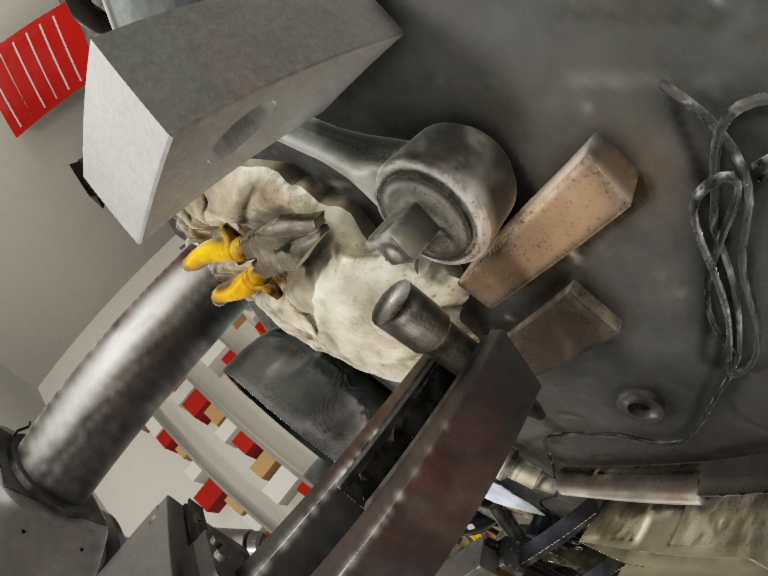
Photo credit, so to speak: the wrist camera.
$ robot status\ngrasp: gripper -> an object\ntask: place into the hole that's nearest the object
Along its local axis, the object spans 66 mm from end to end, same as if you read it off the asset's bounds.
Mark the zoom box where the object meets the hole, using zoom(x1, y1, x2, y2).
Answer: zoom(90, 20, 550, 480)
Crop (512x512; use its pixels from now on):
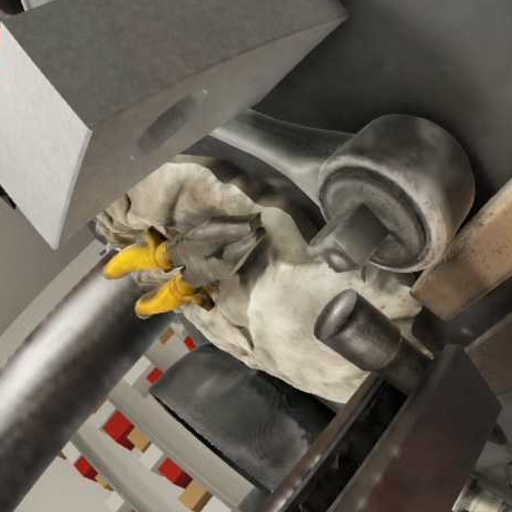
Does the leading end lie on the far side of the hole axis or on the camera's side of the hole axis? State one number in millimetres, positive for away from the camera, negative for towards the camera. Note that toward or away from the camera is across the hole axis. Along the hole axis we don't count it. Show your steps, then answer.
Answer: Leading end at (334, 313), hole at (168, 125)
Gap along the axis ≈ 49.6 mm
Pushed straight in, it lands at (170, 129)
Its miss has a component of 4.1 px away from the camera
Scale that way ≈ 1.17 px/mm
Offset = 4.1 / 1.17 = 3.5 mm
Answer: 3.5
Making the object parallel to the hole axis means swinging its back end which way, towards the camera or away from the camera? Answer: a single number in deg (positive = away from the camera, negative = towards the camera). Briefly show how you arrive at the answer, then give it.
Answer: If it were straight, the object would be seen about 111° from end-on
It's seen about 113° from end-on
Its back end leans 113 - 111 = 2° away from the camera, so its leading end points towards the camera
Answer: -2
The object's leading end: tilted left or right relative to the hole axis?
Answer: left
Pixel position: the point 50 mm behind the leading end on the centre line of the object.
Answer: (471, 416)
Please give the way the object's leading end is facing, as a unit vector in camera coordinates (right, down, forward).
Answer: [-0.74, -0.57, -0.35]
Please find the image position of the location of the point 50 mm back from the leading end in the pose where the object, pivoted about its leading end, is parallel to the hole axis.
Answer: (452, 444)
